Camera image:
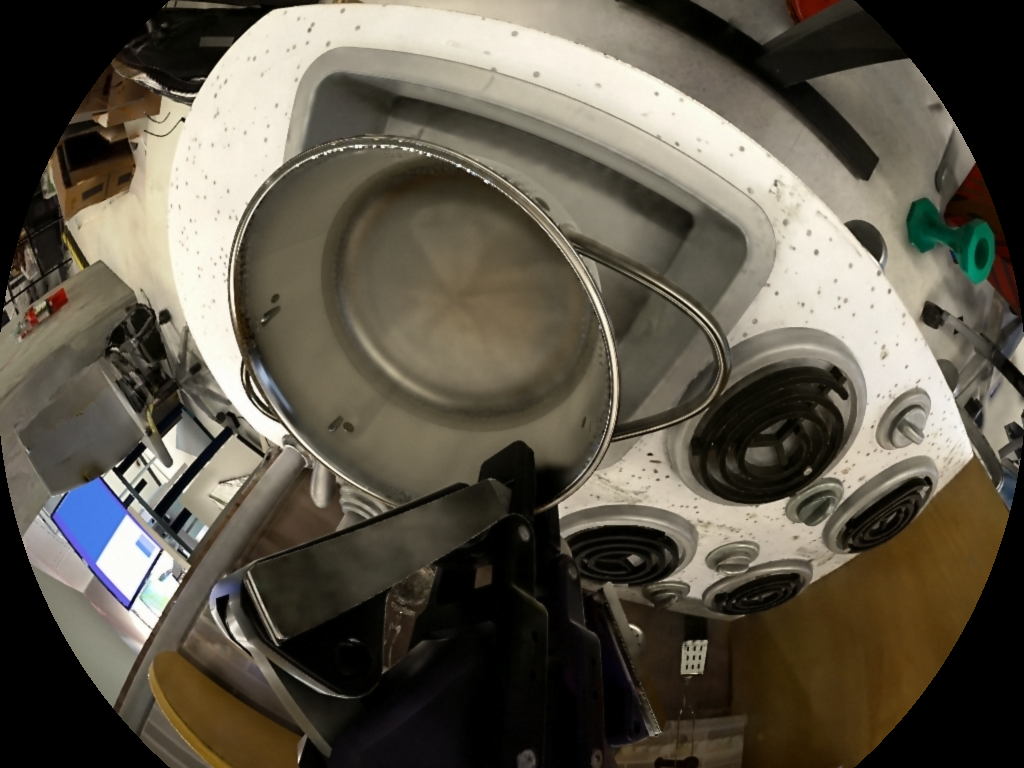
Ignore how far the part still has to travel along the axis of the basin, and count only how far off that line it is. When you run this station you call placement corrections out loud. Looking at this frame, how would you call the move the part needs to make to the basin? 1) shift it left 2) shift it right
1

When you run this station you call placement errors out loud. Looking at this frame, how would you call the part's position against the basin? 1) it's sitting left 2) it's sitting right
2

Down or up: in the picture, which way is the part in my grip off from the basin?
down

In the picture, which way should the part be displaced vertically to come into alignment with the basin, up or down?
Up

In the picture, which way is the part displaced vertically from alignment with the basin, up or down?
Down
